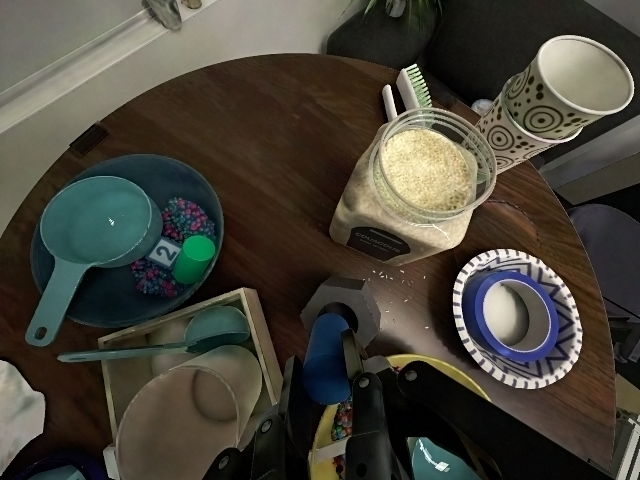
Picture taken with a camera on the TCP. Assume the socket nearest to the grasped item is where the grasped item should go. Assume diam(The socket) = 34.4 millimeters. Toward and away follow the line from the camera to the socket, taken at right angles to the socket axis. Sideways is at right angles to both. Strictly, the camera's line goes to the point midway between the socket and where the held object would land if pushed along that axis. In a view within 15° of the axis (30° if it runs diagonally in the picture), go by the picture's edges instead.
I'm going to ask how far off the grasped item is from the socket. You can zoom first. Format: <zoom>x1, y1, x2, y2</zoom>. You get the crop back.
<zoom>280, 270, 410, 400</zoom>
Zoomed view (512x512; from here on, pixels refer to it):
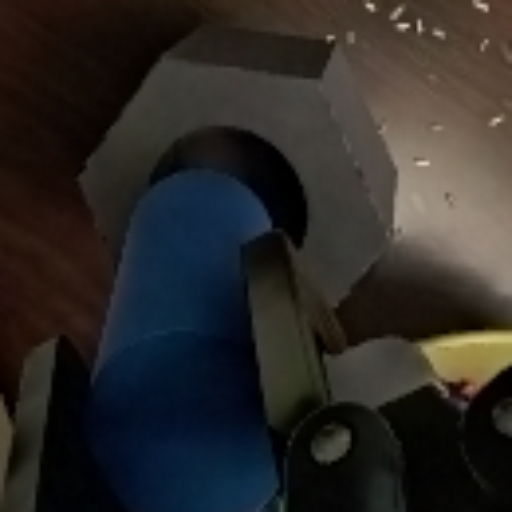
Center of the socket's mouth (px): (225, 207)
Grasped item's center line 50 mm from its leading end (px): (189, 390)
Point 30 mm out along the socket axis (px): (190, 268)
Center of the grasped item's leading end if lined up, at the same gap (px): (217, 220)
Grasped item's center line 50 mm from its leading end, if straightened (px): (123, 372)

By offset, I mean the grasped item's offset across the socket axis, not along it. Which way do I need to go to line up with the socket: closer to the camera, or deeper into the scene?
Closer to the camera.

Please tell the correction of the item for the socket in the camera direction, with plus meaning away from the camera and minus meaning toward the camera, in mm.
-5.4 mm

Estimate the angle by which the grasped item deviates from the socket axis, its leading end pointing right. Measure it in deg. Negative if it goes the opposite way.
-11
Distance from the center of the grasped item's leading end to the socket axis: 5.5 mm
